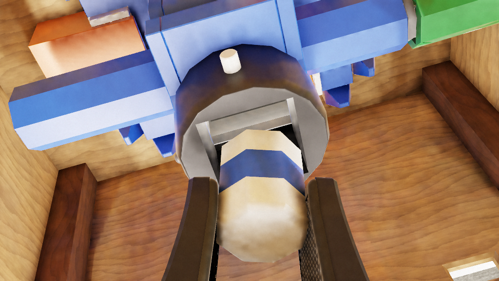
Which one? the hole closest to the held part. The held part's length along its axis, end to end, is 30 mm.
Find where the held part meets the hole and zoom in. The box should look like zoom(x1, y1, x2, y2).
zoom(90, 0, 370, 280)
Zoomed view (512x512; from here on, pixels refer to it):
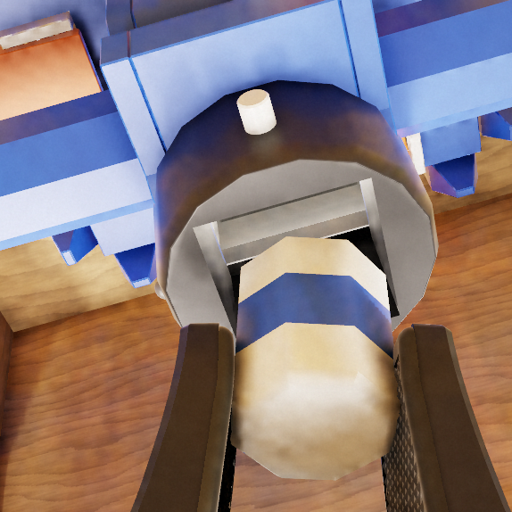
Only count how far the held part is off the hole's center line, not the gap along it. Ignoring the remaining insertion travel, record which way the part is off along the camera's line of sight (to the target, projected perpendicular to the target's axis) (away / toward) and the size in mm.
Toward, 1.6 mm
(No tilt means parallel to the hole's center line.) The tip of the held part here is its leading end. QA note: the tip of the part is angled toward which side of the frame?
Right
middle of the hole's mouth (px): (303, 274)
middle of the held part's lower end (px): (310, 284)
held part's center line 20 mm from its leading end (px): (313, 380)
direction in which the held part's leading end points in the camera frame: [0.00, -0.64, 0.76]
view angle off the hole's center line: 41 deg
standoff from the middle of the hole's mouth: 4.6 mm
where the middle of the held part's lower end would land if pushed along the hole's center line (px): (305, 265)
